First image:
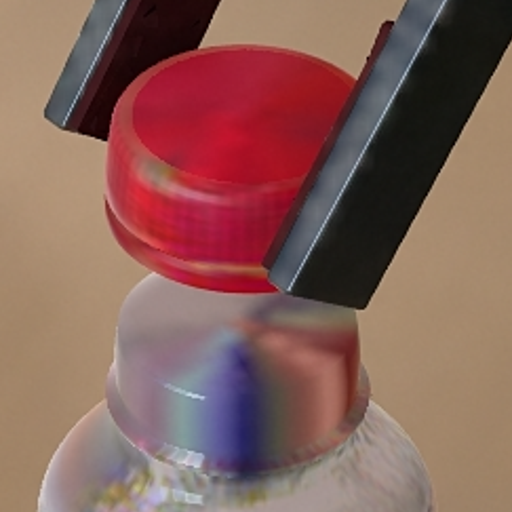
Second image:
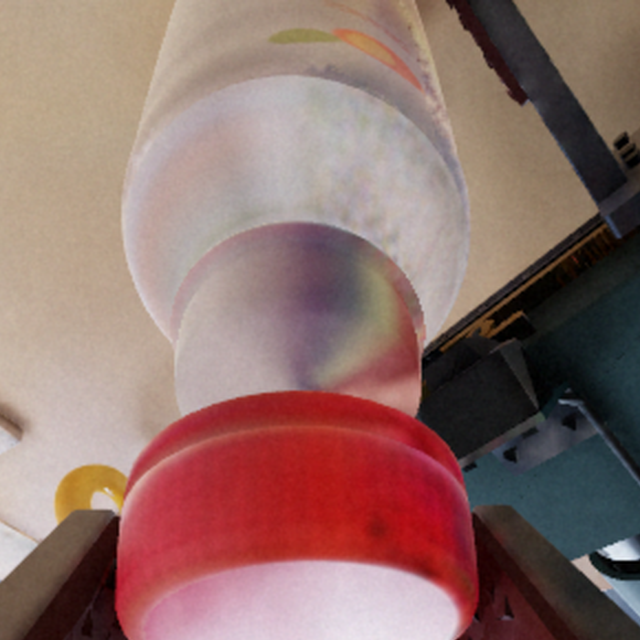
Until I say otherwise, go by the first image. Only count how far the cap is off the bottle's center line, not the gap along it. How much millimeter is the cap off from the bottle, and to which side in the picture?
1 mm to the right
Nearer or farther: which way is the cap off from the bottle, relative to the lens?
Farther
